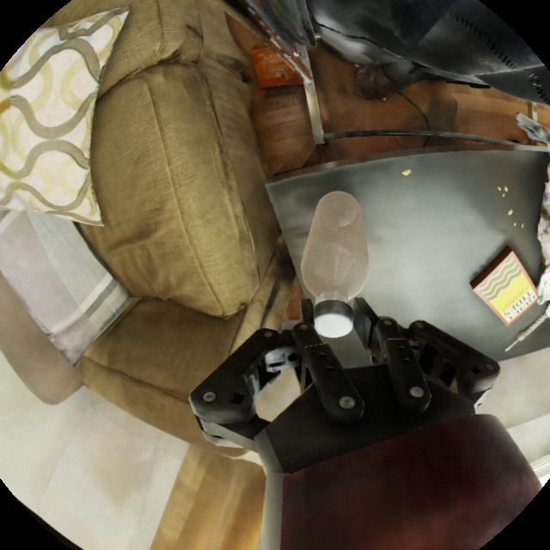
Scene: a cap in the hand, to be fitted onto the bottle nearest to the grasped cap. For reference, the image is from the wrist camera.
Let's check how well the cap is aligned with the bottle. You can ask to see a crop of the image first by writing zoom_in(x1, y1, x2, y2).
zoom_in(290, 270, 390, 370)
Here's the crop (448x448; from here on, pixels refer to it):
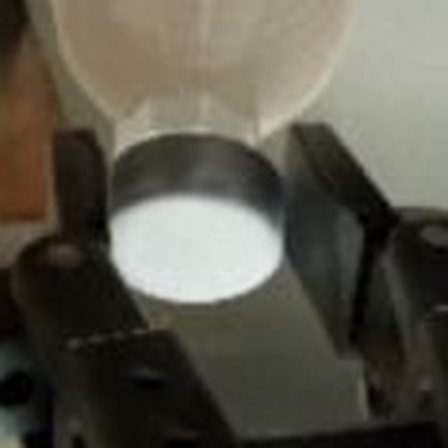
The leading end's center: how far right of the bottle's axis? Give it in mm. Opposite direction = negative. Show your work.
Leading end at (194, 190), bottle at (183, 180)
Gap along the axis ≈ 2.2 mm
Pushed straight on, it lands at (194, 181)
Its miss has a component of 11.4 px right
Scale that way ≈ 5.95 px/mm
Offset = 11.4 / 5.95 = 1.9 mm
Answer: 1.9
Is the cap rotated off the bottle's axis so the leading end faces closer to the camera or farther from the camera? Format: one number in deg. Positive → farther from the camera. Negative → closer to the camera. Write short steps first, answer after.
If it were straight, the cap would be seen about 46° from end-on
It's seen about 51° from end-on
Its rear end leans 51 - 46 = 5° farther from the camera, so its leading end points closer to the camera
Answer: -5
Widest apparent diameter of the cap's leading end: 180 px
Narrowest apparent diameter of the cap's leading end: 114 px
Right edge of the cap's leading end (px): (283, 198)
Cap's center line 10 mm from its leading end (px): (189, 239)
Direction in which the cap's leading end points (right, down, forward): [0.24, -0.67, 0.71]
